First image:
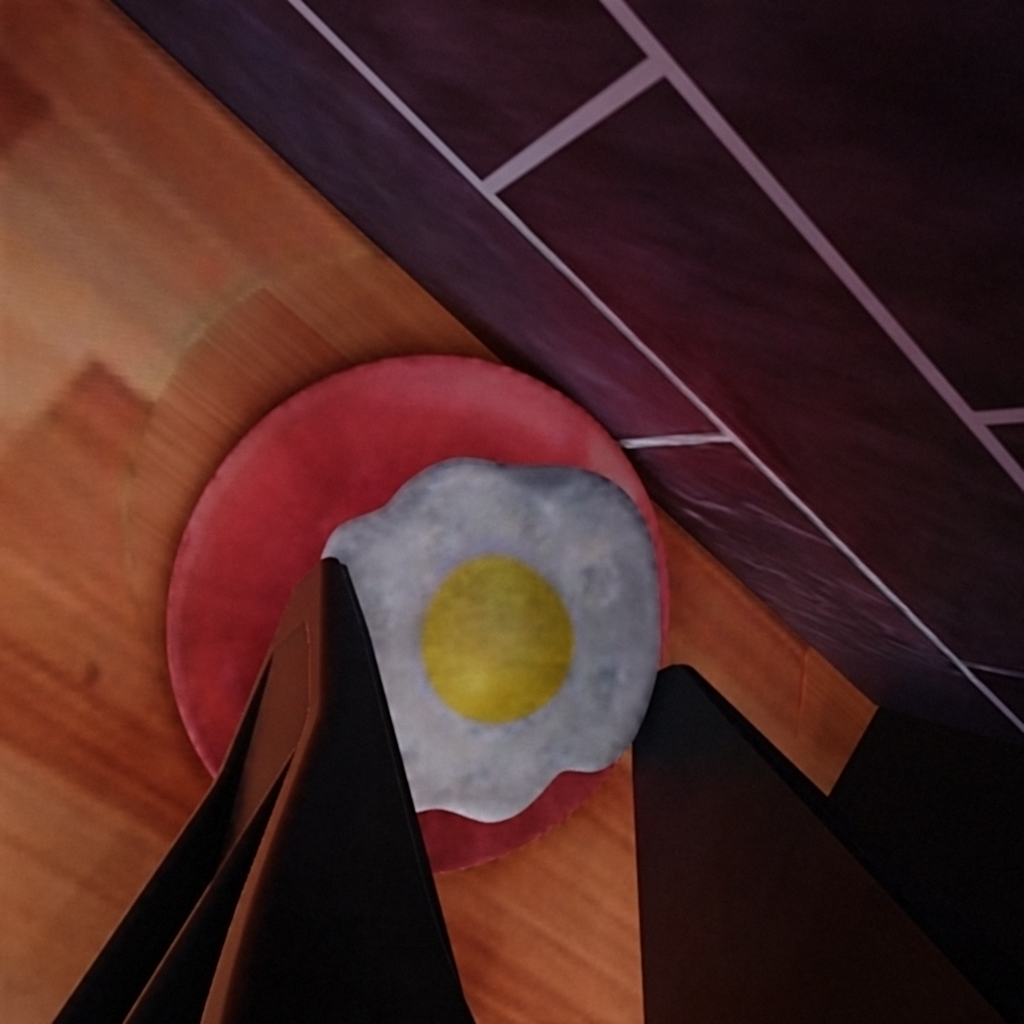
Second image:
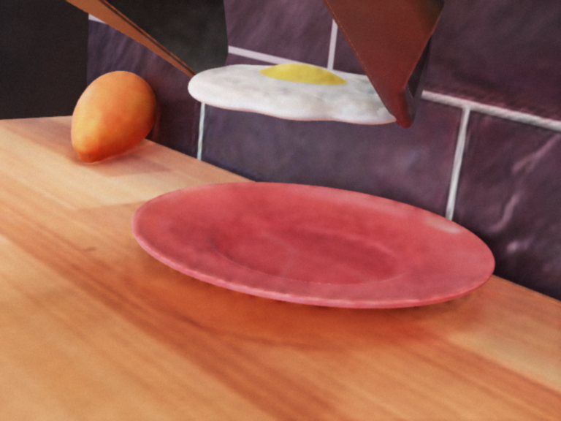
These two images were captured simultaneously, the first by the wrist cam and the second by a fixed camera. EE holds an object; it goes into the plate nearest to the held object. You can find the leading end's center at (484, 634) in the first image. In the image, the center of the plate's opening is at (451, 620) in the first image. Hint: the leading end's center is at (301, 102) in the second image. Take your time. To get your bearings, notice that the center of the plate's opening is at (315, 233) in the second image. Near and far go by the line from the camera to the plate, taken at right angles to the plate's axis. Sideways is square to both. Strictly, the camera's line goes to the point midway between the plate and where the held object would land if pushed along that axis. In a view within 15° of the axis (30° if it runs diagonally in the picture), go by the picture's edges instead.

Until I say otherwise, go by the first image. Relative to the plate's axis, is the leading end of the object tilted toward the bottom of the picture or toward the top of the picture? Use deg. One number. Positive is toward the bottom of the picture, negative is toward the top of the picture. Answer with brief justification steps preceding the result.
Leading end at (484, 634)
10 mm back along its center line: (512, 646)
If it were straight, that would be at (512, 644)
The difference has a component of 1.4 px toward the bottom of the picture
At about 7.32 px/mm, that's 1.4 / 7.32 = 0.2 mm
Its rear end leans asin(0.2 / 10) = 1° that way, so its leading end points toward the top of the picture
Answer: -1

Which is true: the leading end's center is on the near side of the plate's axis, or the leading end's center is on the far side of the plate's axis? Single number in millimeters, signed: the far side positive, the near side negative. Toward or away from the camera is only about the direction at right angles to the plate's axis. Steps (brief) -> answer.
The first image: leading end at (484, 634), plate at (451, 620)
The second image: leading end at (301, 102), plate at (315, 233)
Let g be the gap along the axis, d the offset away from the first image's camera, and s the offset downward in the first image
s ≈ 0.3 mm
In the first image it looks 5.2 mm out along the axis: 0.38 g + 0.93 d = 5.2
In the second image it looks 33.6 mm out along the axis: 0.95 g - 0.14 d - 0.27 s = 33.6
Solving: g = 34.2 mm, d = -8.4 mm
Answer: -8.4
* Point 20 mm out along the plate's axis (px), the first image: (495, 636)
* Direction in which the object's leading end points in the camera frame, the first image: [-0.41, -0.05, 0.91]
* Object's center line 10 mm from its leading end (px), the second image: (305, 64)
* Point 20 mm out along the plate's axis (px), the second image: (323, 161)
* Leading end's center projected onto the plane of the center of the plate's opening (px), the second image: (288, 226)
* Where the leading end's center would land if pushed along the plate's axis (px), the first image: (410, 606)
